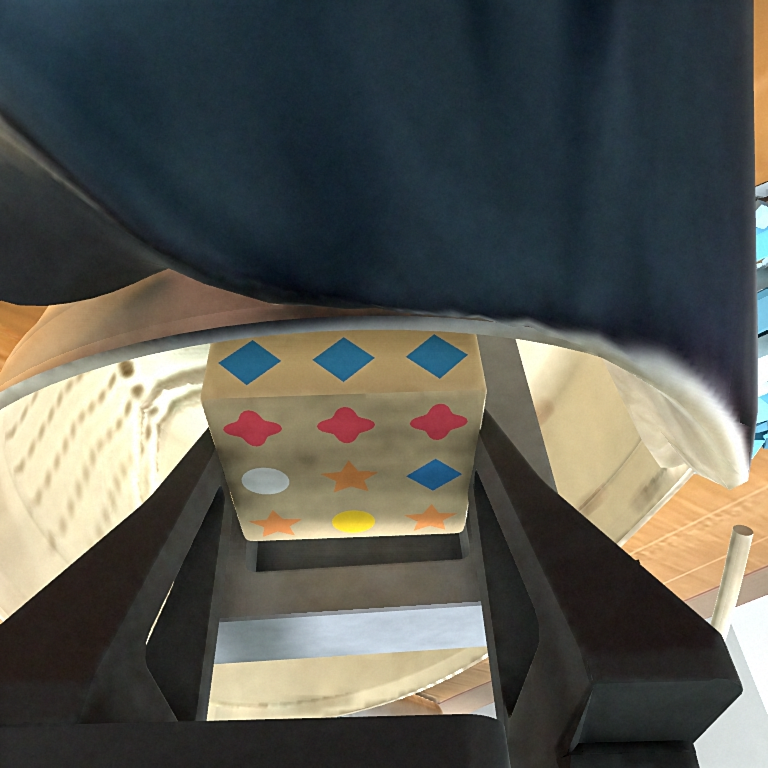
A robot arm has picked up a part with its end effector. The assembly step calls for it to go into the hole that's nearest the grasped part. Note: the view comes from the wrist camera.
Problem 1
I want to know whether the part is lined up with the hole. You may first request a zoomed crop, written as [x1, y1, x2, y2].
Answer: [140, 240, 530, 630]
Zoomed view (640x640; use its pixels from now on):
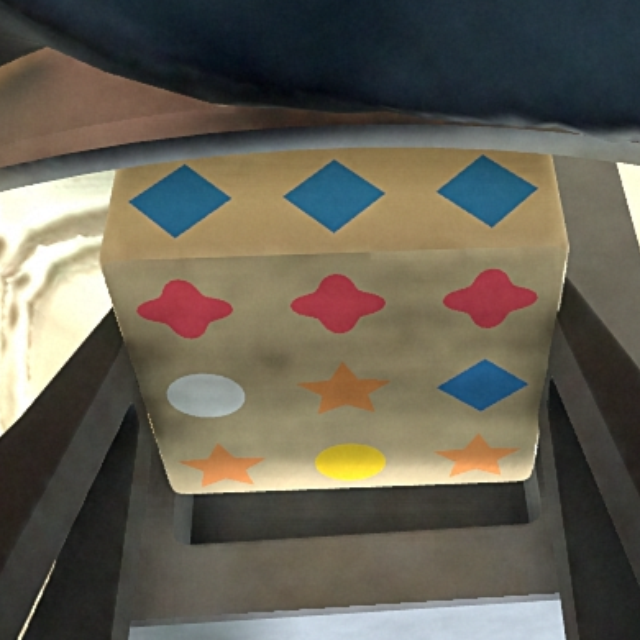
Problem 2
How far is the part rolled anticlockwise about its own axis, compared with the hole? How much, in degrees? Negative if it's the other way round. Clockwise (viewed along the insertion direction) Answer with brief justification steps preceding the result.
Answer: Across its leading end, its midline runs from (188, 352) to (512, 340)
Matched to the hole, that would run from (188, 355) to (512, 337)
So it's rolled about 1° clockwise
Answer: -1
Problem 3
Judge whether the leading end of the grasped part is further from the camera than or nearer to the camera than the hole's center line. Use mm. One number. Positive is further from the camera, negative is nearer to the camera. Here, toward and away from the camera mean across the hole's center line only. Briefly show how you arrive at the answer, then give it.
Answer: Leading end at (351, 346), hole at (352, 379)
Gap along the axis ≈ 5.3 mm
Pushed straight in, it lands at (352, 364)
Its miss has a component of 14.8 px further from the camera
Scale that way ≈ 4.77 px/mm
Offset = 14.8 / 4.77 = 3.1 mm
Answer: 3.1
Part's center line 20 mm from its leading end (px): (346, 270)
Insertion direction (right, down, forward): [0.01, 0.67, 0.74]
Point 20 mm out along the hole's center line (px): (346, 307)
